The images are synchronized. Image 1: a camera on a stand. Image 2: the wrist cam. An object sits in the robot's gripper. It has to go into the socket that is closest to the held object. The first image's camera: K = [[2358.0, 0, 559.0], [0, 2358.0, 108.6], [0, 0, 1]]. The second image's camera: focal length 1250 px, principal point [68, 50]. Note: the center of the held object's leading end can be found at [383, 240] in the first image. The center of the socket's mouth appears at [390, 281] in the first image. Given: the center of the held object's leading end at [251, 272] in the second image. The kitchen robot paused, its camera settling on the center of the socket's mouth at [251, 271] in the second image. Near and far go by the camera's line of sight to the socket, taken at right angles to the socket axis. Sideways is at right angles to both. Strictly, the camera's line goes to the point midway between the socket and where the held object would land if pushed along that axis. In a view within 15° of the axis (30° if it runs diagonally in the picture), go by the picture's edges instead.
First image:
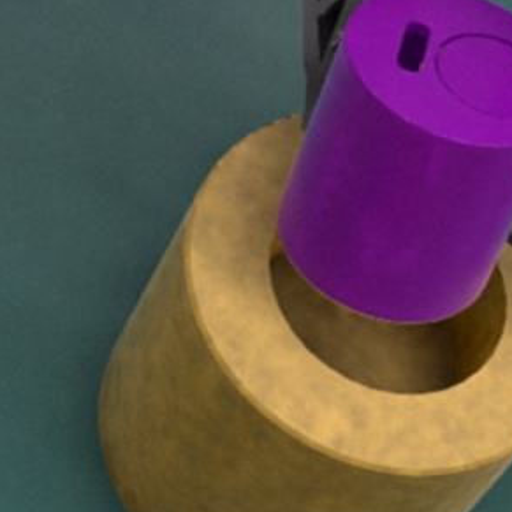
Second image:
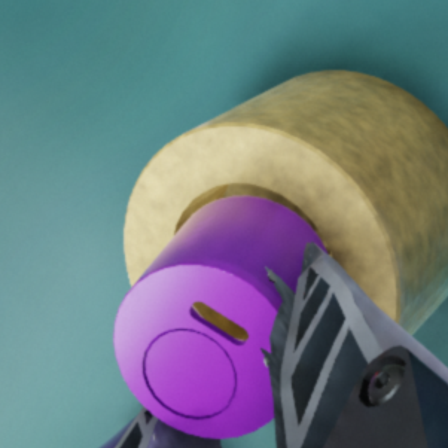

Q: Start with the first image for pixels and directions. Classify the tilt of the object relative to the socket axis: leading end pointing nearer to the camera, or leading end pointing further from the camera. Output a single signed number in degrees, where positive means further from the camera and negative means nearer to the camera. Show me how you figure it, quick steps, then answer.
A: Leading end at [383, 240]
30 mm back along its center line: [459, 62]
If it were straight, that would be at [473, 107]
The difference has a component of 33.0 px further from the camera
At about 6.54 px/mm, that's 33.0 / 6.54 = 5.0 mm
Its rear end leans asin(5.0 / 30) = 10° that way, so its leading end points nearer to the camera
Answer: -10
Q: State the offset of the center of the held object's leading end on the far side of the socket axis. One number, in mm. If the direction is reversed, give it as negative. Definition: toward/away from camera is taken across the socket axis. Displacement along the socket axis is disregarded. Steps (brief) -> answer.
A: The first image: leading end at [383, 240], socket at [390, 281]
The second image: leading end at [251, 272], socket at [251, 271]
Let g be the gap along the axis, d the offset away from the first image's camera, and s the offset to the right in the first image
s ≈ -3.5 mm
In the first image it looks 3.6 mm out along the axis: 0.6 g + 0.8 d + 0.01 s = 3.6
In the second image it looks 0.2 mm across the axis (down is positive): 1.0 d + 0.08 s = 0.2
Solving: g = 5.4 mm, d = 0.5 mm
Answer: 0.5
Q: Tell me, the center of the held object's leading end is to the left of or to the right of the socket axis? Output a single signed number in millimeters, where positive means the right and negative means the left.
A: -3.5
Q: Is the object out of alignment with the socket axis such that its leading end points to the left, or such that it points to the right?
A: Right
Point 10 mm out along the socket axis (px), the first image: [418, 240]
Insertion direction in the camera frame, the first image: [-0.40, 0.55, 0.74]
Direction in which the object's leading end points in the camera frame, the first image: [-0.34, 0.72, 0.61]
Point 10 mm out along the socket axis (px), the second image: [224, 292]
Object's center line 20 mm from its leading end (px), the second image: [219, 323]
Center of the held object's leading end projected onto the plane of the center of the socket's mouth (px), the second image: [266, 261]
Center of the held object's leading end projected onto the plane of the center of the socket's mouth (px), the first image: [368, 262]
